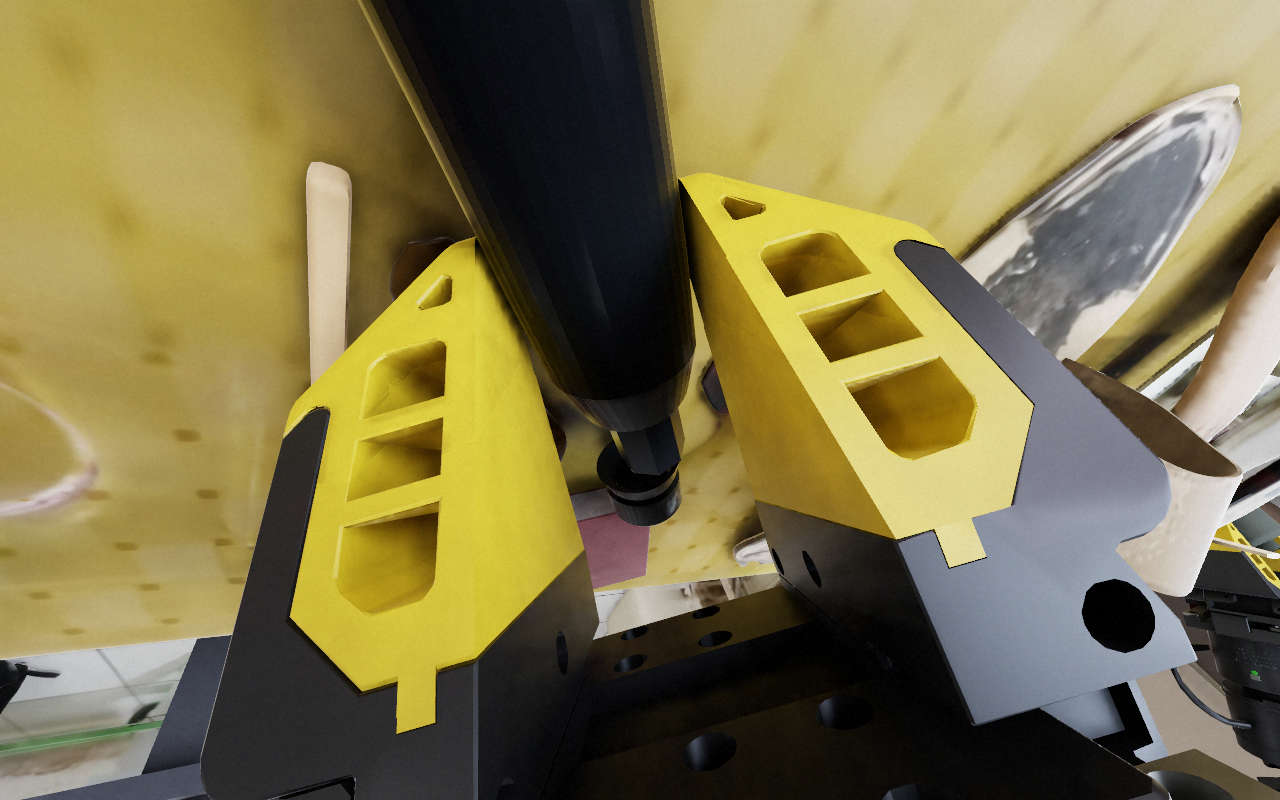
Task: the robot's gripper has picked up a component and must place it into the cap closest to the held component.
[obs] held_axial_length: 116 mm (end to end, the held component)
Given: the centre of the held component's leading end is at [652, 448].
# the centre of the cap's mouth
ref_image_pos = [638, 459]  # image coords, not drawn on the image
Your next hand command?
Swing the component's rear end 4° right, pivoting on its leading end. Move the component 4.8 mm left and 4.5 mm to the far side. Then guide it straight in.
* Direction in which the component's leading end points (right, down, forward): [0.20, 0.67, 0.72]
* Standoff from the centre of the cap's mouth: 10.1 mm
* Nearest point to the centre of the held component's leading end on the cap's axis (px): [634, 439]
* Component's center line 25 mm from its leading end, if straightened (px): [641, 385]
